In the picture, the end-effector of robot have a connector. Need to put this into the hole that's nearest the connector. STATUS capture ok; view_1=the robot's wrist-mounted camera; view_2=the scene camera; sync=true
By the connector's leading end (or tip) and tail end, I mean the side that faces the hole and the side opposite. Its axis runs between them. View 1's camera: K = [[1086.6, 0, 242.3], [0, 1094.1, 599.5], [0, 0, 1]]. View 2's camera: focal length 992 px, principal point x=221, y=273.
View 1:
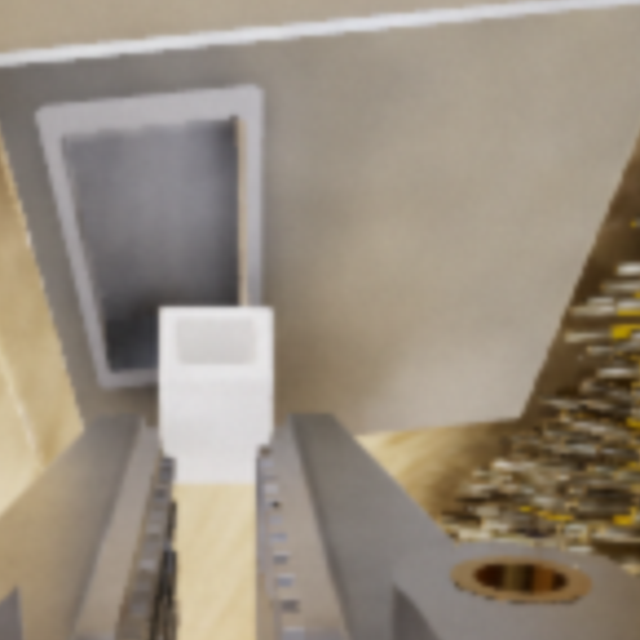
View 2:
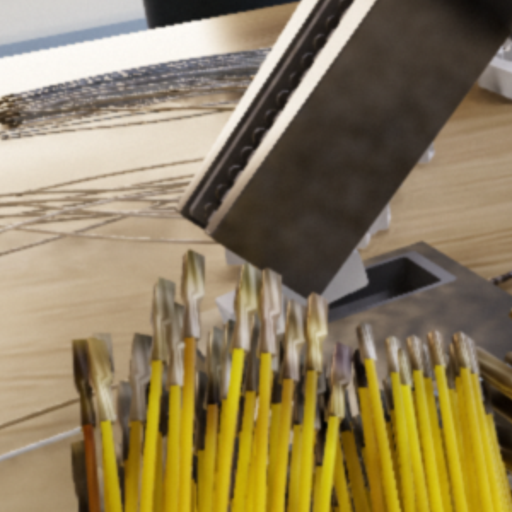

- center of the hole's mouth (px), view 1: x=167, y=263
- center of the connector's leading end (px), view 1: x=215, y=372
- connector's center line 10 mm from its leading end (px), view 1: x=216, y=468
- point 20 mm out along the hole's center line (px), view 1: x=190, y=462
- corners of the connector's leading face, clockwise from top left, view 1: x=158, y=304, x=272, y=305, x=259, y=426, x=170, y=426
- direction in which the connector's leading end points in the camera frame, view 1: [-0.01, -0.97, 0.24]
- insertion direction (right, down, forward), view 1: [-0.12, -0.92, 0.38]
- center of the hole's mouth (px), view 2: x=354, y=291
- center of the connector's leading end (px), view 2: x=297, y=307
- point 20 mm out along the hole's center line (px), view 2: x=342, y=196
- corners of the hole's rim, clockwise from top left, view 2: x=267, y=301, x=405, y=256, x=442, y=280, x=297, y=329
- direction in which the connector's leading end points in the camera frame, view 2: [0.33, 0.87, 0.36]
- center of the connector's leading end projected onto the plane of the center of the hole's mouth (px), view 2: x=298, y=319
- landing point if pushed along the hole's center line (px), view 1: x=212, y=350

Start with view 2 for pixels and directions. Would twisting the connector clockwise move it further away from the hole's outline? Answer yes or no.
Yes

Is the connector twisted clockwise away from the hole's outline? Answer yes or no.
Yes

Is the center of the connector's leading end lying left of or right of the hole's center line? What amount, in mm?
left, 11.2 mm

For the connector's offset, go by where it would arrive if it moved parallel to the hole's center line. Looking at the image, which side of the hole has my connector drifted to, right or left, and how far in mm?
Left, 11.2 mm

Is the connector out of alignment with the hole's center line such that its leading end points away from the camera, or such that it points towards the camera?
towards

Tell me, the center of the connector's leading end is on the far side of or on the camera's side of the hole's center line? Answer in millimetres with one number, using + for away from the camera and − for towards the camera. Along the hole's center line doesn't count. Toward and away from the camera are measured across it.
-8.5

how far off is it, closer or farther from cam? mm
closer, 8.5 mm

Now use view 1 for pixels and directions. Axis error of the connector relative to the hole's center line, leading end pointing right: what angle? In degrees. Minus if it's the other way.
6
